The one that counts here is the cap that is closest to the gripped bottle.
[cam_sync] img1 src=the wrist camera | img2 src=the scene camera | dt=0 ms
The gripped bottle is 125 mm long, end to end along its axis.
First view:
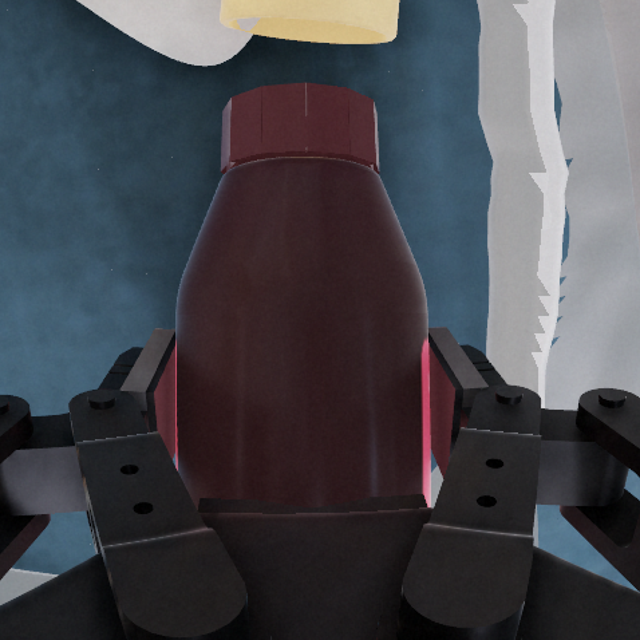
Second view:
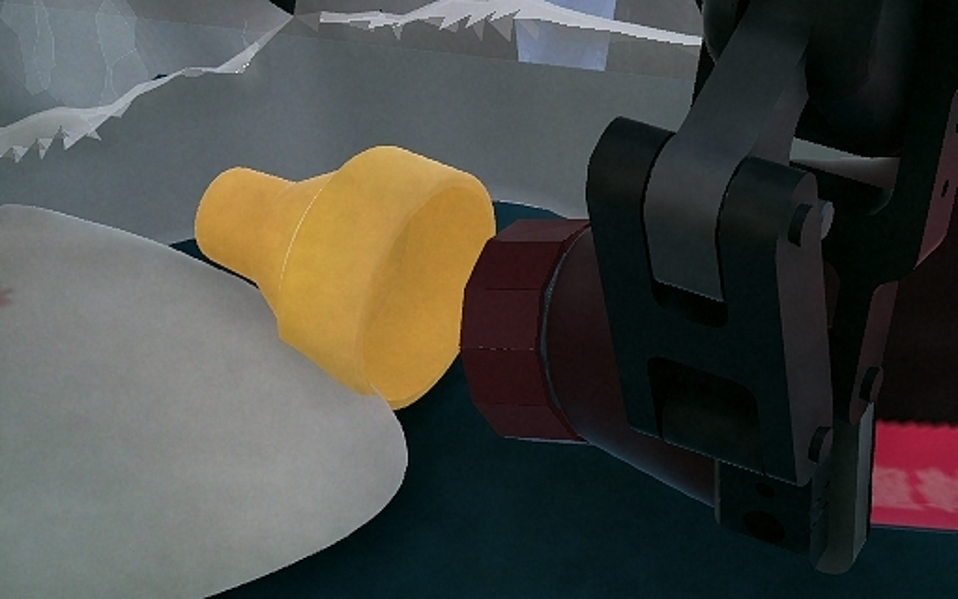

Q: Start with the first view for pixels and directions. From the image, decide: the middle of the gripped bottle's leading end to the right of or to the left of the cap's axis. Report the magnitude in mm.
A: 0 mm
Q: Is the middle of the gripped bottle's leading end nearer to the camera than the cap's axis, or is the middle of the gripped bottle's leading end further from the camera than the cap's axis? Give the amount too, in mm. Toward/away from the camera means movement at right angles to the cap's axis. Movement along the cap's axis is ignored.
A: 1 mm nearer
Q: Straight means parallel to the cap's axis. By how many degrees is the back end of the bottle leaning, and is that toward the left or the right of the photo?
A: 5°, toward the right.
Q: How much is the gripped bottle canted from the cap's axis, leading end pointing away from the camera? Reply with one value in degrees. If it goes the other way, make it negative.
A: 20
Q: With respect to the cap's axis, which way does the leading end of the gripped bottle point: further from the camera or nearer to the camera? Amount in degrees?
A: 20° further
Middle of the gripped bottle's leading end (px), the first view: (300, 112)
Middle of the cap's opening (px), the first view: (307, 31)
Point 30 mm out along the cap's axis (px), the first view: (296, 154)
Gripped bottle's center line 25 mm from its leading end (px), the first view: (300, 214)
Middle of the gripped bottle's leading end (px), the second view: (526, 330)
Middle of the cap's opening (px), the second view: (428, 294)
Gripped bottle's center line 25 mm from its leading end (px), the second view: (652, 334)
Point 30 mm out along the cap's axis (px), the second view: (579, 354)
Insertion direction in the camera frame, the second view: [-0.84, -0.33, 0.44]
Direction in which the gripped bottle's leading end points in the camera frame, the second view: [-0.80, -0.02, 0.60]
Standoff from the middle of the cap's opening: 20 mm
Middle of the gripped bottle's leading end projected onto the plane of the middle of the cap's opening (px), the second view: (428, 291)
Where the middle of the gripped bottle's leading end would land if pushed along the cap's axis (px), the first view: (307, 31)
